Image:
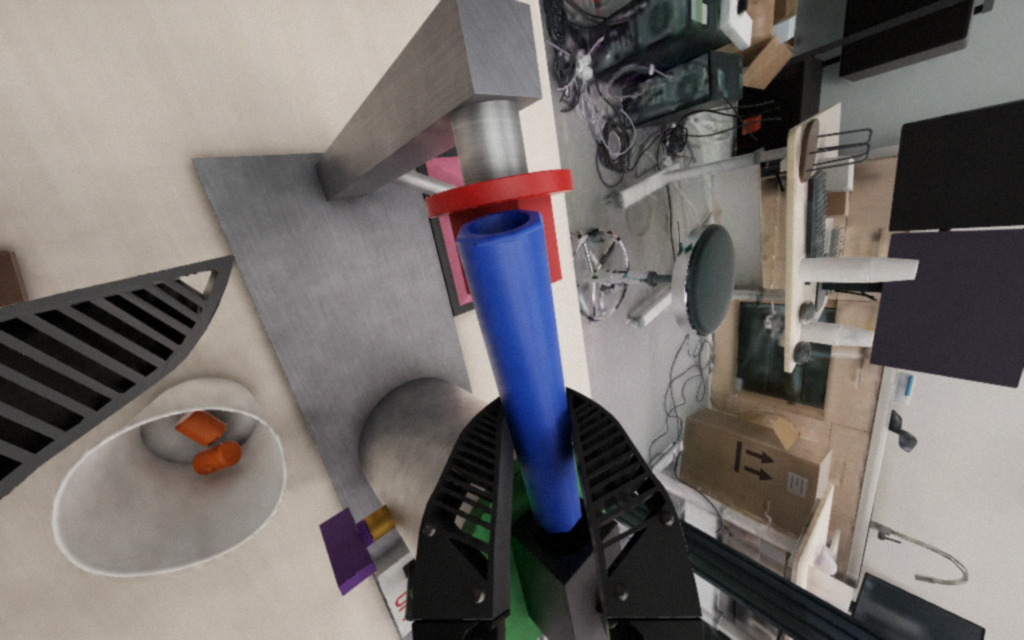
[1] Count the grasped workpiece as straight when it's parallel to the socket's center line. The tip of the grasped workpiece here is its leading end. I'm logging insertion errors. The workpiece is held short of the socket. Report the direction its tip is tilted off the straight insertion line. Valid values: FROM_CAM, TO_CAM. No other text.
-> FROM_CAM
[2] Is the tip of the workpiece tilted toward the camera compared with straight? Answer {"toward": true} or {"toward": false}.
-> {"toward": false}
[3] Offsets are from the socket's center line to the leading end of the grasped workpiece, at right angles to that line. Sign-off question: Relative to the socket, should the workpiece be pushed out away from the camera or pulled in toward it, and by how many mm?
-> In toward the camera, 2.4 mm
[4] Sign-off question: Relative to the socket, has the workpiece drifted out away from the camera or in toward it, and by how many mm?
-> Out away from the camera, 2.4 mm
